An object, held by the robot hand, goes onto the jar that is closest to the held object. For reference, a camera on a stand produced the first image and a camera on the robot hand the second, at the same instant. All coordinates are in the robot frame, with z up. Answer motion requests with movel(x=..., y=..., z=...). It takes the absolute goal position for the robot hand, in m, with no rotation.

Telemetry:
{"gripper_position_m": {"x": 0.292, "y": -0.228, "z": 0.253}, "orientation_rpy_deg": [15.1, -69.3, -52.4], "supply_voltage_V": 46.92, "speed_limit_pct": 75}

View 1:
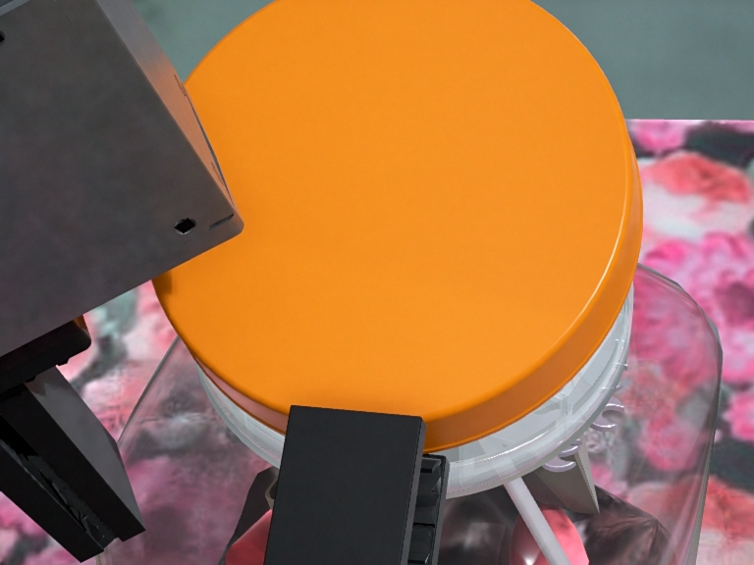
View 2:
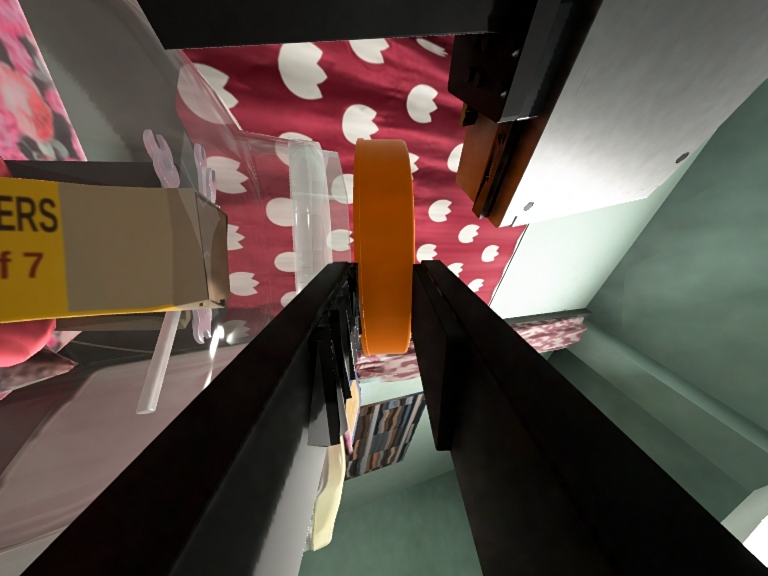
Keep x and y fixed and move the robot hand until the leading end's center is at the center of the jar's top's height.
movel(x=0.292, y=-0.228, z=0.233)
